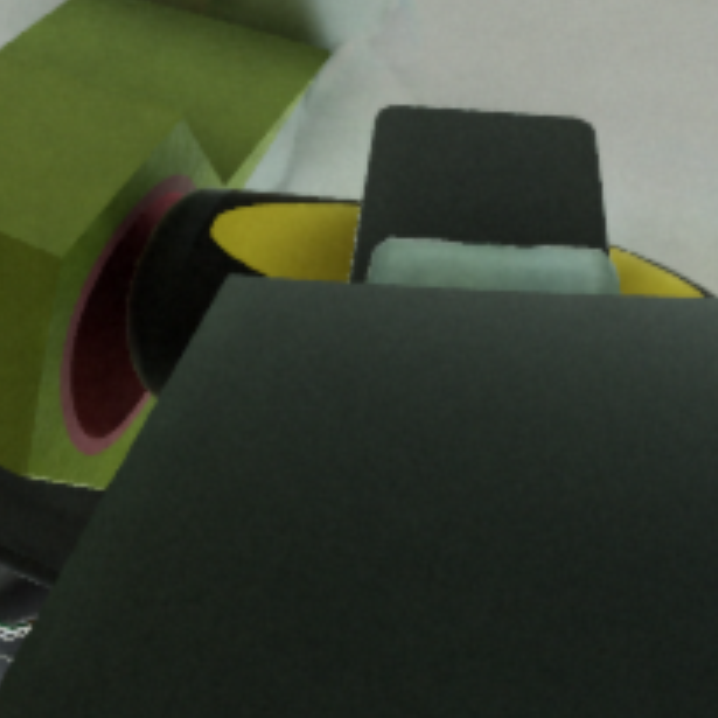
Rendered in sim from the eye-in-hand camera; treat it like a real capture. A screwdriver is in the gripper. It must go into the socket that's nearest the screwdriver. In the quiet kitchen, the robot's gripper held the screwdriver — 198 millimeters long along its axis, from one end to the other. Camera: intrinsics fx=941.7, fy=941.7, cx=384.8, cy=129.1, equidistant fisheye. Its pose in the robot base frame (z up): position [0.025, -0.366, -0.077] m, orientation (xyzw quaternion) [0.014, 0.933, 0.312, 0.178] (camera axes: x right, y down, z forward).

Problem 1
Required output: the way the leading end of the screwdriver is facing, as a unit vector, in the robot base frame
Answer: [0.98, -0.19, 0.09]

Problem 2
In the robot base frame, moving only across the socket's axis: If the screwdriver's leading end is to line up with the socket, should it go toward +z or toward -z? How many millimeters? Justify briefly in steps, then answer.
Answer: Move toward the bottom of the picture ≈ 3.8 mm, along [0.14, 0.54, 0.83]
Move away from the viewer ≈ 3.9 mm, along [0.21, 0.80, -0.56]
z: 3.8 × 0.83 + 3.9 × -0.56 = 1.0 mm
=> +z, 1.0 mm

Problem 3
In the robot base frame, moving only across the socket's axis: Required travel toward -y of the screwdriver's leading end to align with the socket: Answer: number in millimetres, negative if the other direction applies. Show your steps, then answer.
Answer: Move toward the bottom of the picture ≈ 3.8 mm, along [0.14, 0.54, 0.83]
Move away from the viewer ≈ 3.9 mm, along [0.21, 0.80, -0.56]
y: 3.8 × 0.54 + 3.9 × 0.8 = 5.2 mm
=> -5.2

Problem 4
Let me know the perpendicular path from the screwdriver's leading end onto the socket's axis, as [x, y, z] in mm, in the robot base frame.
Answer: [1.4, 5.2, 1.0]

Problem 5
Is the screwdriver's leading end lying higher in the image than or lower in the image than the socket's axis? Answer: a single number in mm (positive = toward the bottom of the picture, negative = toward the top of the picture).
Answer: -3.8

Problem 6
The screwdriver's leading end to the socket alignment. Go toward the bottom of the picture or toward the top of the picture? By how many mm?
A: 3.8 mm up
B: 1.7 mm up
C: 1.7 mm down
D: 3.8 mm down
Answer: D

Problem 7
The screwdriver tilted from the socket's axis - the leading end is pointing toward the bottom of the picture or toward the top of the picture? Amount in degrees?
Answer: Down, 6°

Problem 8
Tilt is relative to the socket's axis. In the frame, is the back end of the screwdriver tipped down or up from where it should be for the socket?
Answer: up

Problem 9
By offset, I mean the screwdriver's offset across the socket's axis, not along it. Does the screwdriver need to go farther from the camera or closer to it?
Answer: Farther from the camera, by 3.9 mm.

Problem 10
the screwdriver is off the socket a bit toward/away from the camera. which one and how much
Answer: toward, 3.9 mm

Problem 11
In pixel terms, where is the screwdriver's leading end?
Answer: (151, 285)

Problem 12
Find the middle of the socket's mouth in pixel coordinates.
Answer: (138, 317)

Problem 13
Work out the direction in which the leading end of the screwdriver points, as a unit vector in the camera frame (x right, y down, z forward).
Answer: [-0.97, -0.19, 0.15]

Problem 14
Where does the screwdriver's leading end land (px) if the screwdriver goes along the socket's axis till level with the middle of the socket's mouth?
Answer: (138, 280)

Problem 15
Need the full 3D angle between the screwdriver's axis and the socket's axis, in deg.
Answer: 6°
